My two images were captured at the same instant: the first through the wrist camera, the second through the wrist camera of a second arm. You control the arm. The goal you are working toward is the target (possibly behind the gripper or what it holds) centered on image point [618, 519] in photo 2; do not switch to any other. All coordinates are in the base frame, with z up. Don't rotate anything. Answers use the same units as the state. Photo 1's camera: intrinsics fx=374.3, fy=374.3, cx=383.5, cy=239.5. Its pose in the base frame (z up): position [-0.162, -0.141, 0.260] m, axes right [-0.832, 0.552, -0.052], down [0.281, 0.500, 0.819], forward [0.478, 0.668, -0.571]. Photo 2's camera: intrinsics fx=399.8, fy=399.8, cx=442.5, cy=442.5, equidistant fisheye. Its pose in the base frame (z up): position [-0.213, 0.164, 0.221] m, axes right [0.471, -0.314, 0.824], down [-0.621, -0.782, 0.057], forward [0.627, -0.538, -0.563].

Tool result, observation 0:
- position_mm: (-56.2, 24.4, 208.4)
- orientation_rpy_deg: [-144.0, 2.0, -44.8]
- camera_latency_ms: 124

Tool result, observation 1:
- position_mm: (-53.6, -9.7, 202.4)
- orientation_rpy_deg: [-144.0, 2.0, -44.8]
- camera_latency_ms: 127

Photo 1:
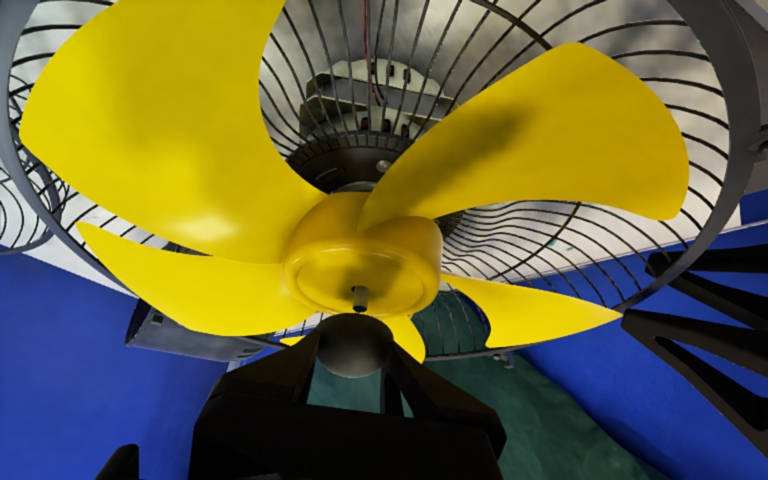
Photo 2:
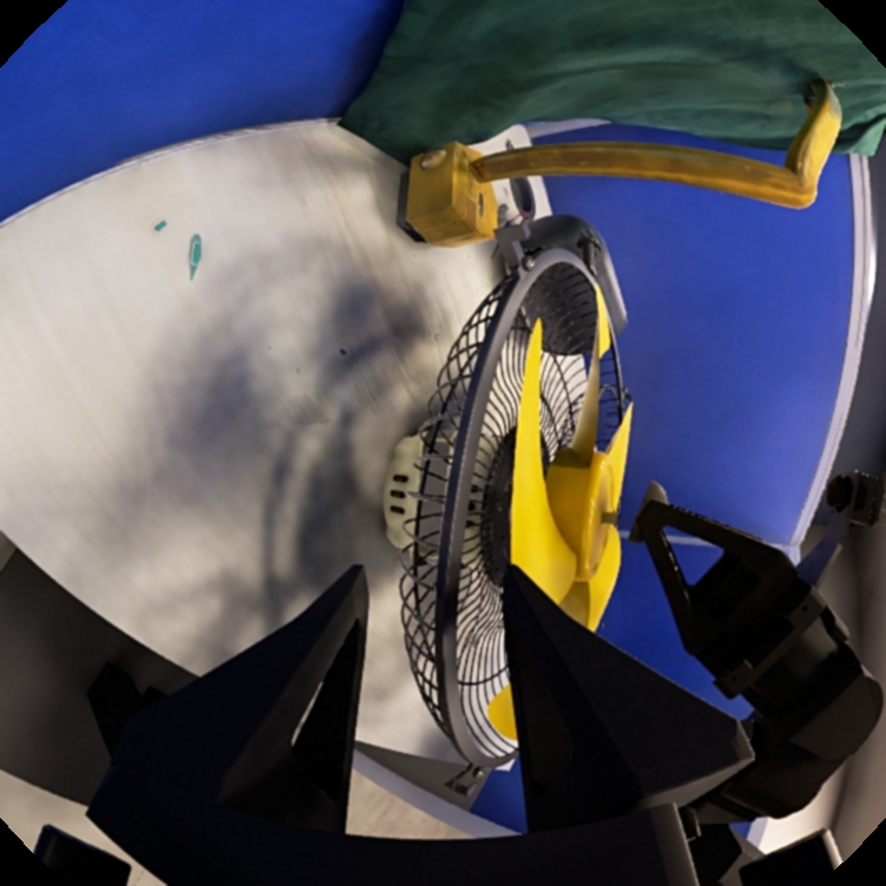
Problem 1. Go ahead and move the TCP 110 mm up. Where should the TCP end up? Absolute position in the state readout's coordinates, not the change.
(-53.6, -9.7, 312.4)
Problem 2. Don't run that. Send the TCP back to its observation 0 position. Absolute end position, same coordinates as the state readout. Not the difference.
(-56.2, 24.4, 208.4)
